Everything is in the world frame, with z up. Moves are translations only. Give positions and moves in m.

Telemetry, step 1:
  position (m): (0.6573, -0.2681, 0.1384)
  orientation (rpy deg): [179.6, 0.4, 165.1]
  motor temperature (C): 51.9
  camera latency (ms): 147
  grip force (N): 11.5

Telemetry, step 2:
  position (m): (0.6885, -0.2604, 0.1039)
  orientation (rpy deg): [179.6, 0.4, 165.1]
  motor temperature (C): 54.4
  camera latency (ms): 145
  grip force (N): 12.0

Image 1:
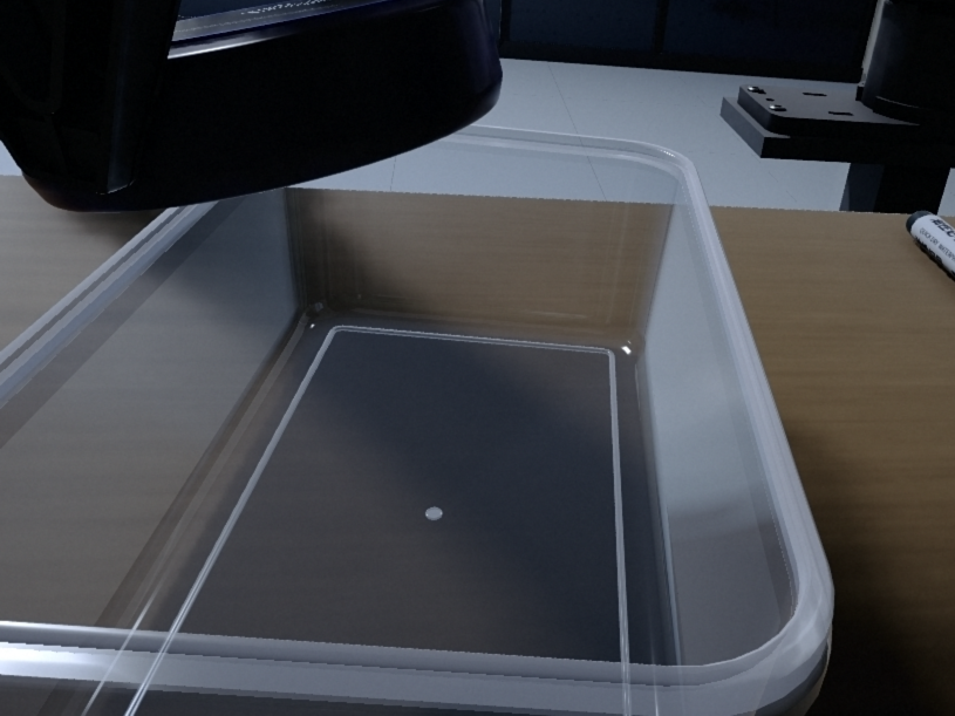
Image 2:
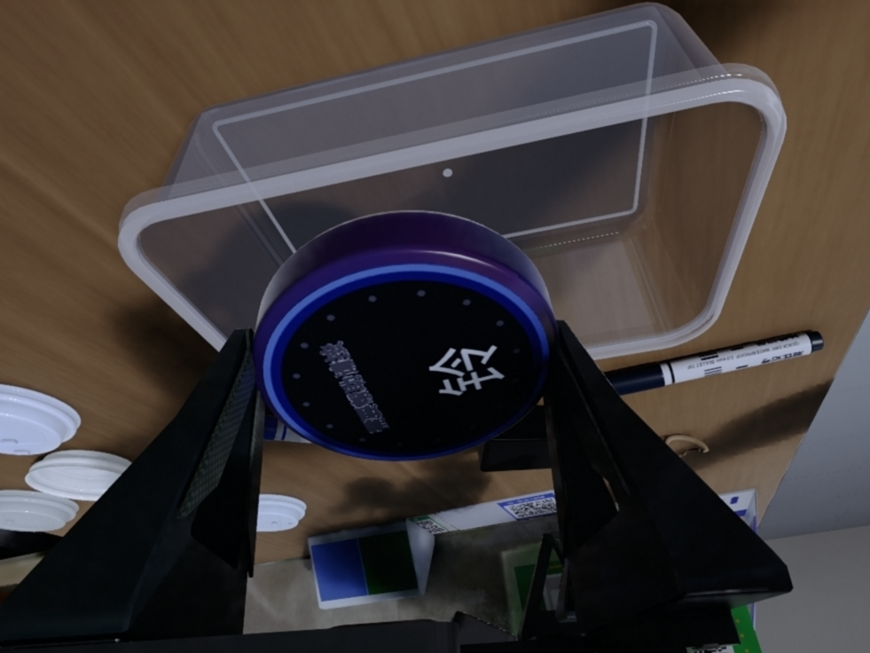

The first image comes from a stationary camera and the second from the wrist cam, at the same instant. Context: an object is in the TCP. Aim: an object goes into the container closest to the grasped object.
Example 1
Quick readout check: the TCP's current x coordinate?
0.6885 m
